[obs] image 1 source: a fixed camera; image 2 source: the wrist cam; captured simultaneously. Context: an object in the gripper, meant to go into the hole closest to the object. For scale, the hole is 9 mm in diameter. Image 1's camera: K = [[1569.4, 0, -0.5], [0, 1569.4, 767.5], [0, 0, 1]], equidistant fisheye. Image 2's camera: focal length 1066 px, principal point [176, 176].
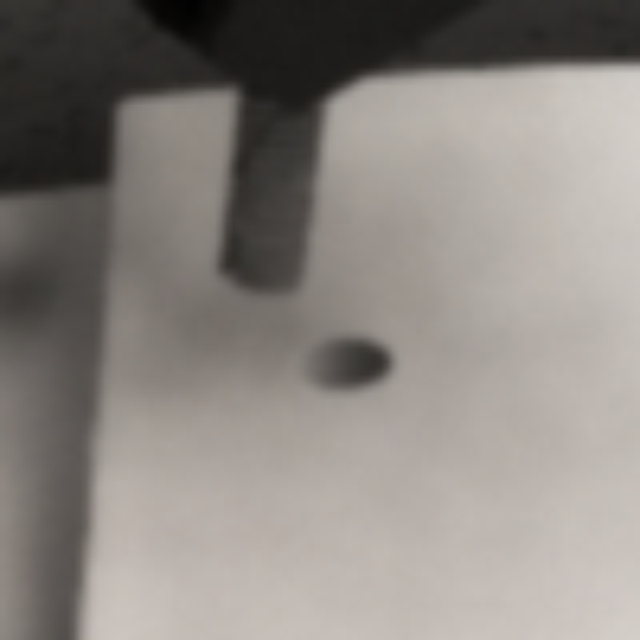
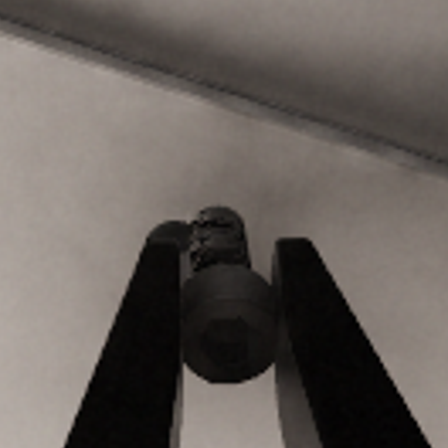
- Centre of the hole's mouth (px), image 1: [342, 361]
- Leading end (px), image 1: [260, 277]
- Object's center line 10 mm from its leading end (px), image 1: [272, 175]
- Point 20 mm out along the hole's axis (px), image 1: [327, 163]
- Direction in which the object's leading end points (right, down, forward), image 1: [-0.04, 0.76, 0.64]
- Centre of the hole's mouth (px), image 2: [175, 250]
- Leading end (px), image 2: [216, 228]
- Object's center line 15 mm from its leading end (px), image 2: [222, 283]
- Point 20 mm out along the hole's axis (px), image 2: [174, 292]
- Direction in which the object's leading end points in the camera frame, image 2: [-0.02, -0.42, 0.91]
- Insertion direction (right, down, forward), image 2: [0.00, -0.21, 0.98]
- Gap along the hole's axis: 0.7 cm
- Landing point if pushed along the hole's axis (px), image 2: [214, 216]
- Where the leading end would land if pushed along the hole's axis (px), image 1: [267, 346]

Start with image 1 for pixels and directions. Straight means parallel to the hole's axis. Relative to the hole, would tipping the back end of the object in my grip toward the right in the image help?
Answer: No

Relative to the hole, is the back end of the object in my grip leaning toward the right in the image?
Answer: Yes

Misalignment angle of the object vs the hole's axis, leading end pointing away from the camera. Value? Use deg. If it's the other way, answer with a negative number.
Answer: -6

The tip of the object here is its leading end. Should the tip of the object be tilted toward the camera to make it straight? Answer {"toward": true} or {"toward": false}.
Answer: {"toward": false}

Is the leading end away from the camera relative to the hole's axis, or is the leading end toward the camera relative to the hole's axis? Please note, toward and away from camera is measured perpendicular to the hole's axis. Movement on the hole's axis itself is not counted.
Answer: Away

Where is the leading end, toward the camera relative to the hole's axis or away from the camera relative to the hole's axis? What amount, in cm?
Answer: Away, 0.4 cm

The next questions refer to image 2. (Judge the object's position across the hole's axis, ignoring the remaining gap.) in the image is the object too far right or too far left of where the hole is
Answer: too far right

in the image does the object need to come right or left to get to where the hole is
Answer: left
